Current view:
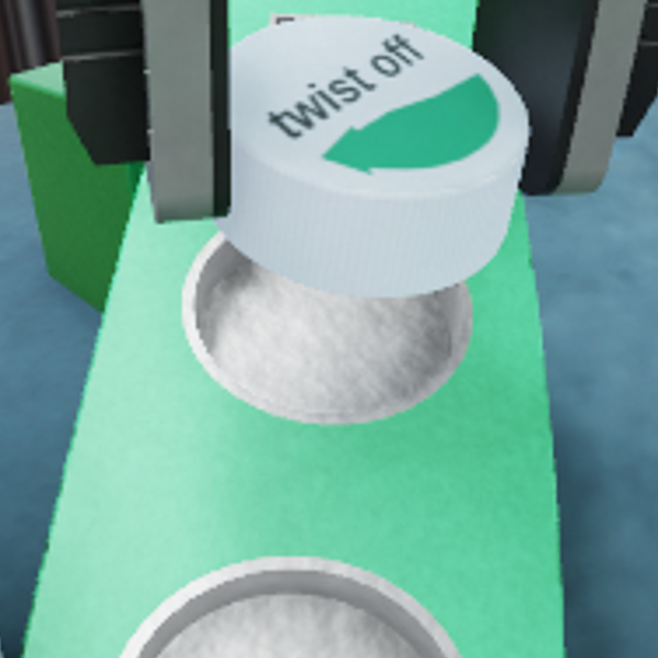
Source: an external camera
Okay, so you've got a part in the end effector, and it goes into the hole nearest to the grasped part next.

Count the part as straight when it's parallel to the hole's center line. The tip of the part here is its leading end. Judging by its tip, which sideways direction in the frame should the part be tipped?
Right
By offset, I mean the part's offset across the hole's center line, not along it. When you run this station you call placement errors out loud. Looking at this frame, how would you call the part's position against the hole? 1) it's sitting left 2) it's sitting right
2
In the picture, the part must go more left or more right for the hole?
More left
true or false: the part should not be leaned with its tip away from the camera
false
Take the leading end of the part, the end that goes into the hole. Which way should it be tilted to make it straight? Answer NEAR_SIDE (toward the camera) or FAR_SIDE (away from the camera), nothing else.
FAR_SIDE
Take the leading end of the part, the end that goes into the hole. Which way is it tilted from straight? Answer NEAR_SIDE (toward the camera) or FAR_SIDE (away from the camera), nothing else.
NEAR_SIDE
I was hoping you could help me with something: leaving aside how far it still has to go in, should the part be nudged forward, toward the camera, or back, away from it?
back
